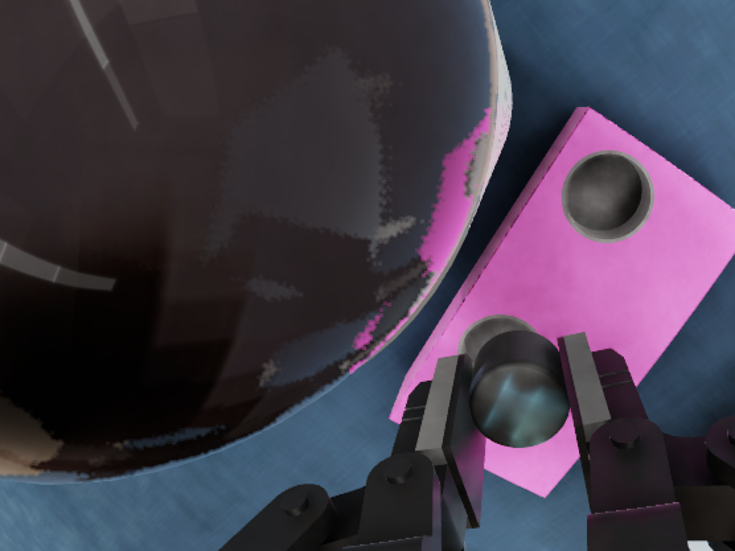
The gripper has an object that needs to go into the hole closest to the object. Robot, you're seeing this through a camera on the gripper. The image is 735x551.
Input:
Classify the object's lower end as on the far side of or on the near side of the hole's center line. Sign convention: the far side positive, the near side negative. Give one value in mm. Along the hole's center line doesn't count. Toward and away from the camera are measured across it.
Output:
-6.1
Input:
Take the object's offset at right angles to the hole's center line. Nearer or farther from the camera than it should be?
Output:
nearer
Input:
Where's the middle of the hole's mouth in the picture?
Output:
x=500, y=355
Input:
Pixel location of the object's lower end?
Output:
x=519, y=371
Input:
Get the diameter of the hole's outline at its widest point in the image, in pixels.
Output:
80 px
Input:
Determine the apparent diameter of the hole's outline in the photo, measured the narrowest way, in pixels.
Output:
72 px
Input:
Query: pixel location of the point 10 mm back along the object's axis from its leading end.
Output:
x=519, y=390
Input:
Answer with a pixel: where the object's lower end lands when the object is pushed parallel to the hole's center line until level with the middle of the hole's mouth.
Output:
x=519, y=336
